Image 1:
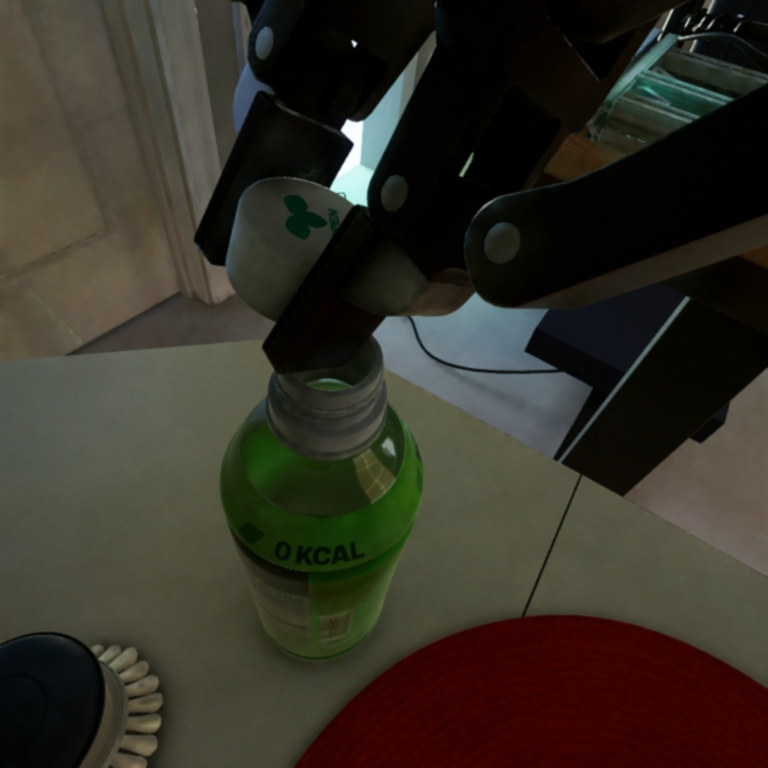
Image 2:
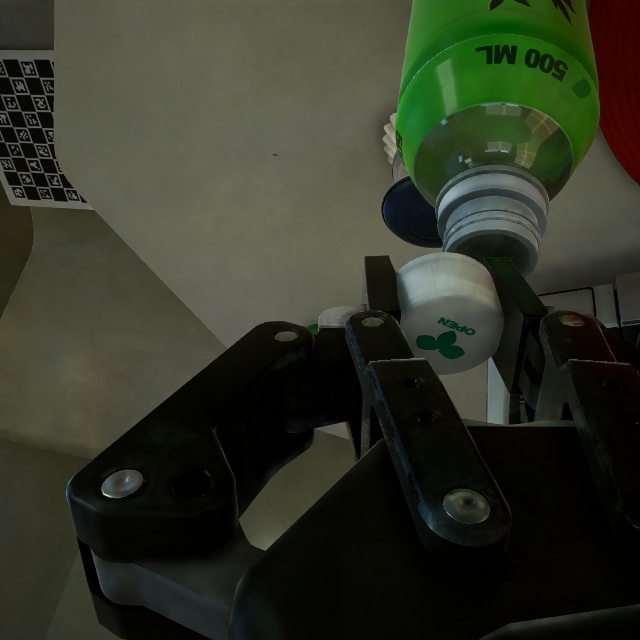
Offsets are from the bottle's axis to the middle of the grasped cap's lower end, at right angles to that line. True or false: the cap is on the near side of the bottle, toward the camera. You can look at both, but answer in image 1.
False

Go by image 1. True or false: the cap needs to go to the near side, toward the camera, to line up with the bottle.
True

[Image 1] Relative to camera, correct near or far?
Near

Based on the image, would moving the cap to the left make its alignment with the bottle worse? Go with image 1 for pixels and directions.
Yes

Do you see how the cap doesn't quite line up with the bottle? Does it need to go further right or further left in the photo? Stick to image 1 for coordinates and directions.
It needs to go further right.

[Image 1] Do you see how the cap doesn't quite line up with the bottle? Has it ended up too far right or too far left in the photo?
It's ended up too far left.

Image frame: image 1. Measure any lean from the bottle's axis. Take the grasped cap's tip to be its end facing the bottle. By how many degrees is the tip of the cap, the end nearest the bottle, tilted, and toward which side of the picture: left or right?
17° to the left

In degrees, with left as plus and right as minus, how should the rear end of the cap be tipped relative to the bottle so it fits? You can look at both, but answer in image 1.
+17°

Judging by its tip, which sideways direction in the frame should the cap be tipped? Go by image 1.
Right
